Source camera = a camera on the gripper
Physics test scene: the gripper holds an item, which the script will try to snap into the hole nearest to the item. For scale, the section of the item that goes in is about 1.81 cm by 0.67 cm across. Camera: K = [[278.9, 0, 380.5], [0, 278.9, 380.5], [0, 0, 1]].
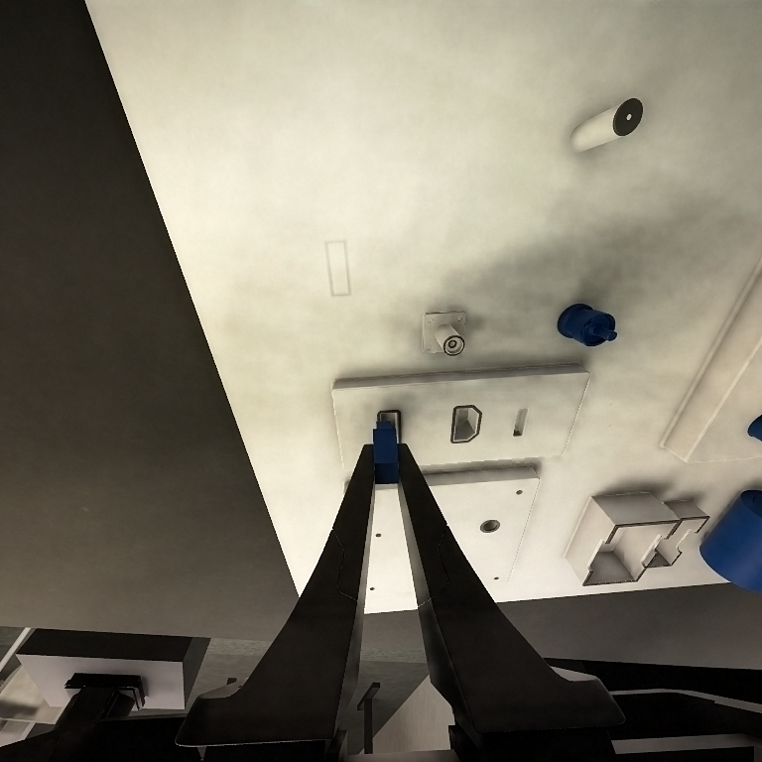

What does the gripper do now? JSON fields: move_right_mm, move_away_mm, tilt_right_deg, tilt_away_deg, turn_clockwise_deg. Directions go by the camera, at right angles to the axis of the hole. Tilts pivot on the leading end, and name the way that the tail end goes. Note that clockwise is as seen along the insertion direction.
{"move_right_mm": 3.1, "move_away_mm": -0.4, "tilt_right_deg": 1, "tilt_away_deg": 9, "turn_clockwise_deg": -2}

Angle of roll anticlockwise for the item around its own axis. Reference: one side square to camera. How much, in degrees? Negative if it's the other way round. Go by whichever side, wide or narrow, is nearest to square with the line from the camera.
-2
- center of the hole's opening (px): x=389, y=430
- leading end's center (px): x=384, y=438
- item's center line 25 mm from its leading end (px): x=386, y=472
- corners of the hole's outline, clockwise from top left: x=380, y=413, x=397, y=412, x=397, y=445, x=382, y=446

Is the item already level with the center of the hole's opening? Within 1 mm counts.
no
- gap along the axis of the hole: 5.2 mm
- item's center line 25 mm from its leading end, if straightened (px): x=388, y=480
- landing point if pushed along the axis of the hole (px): x=383, y=431
